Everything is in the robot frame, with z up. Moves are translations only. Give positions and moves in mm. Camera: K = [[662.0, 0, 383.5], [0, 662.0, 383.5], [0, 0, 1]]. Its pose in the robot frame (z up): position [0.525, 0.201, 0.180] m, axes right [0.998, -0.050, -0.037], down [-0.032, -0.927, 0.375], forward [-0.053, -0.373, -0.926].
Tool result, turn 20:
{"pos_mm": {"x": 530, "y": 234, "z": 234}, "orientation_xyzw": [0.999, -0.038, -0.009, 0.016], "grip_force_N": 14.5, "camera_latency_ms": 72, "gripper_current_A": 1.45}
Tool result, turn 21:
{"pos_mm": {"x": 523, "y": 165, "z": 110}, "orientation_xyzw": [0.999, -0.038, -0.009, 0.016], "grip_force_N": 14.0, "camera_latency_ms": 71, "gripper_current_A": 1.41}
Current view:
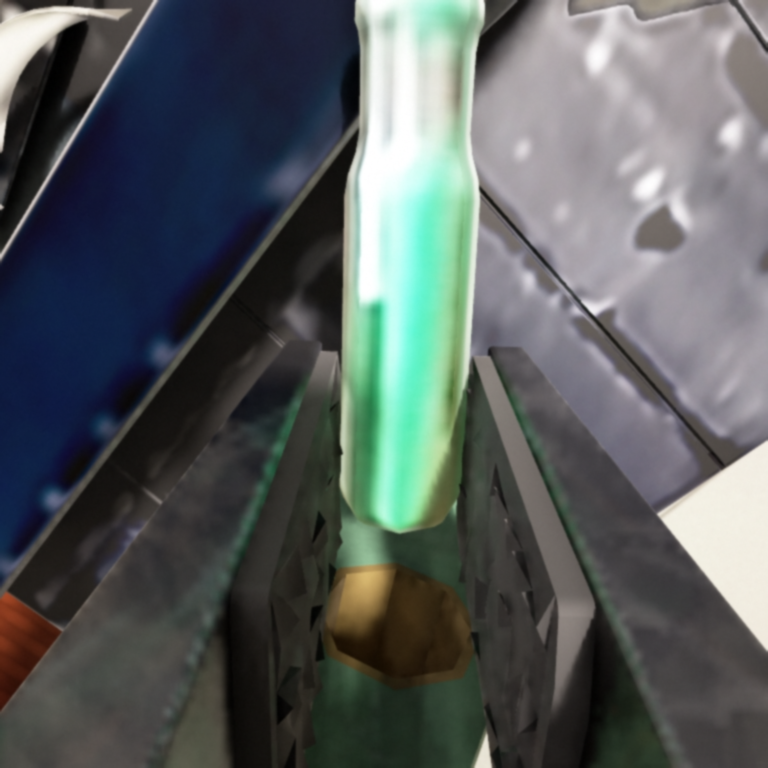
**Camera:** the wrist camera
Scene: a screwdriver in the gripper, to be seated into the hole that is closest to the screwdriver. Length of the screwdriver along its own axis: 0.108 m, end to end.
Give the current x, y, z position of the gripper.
{"x": 523, "y": 165, "z": 110}

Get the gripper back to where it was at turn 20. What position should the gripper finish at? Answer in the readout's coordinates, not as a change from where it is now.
{"x": 530, "y": 234, "z": 234}
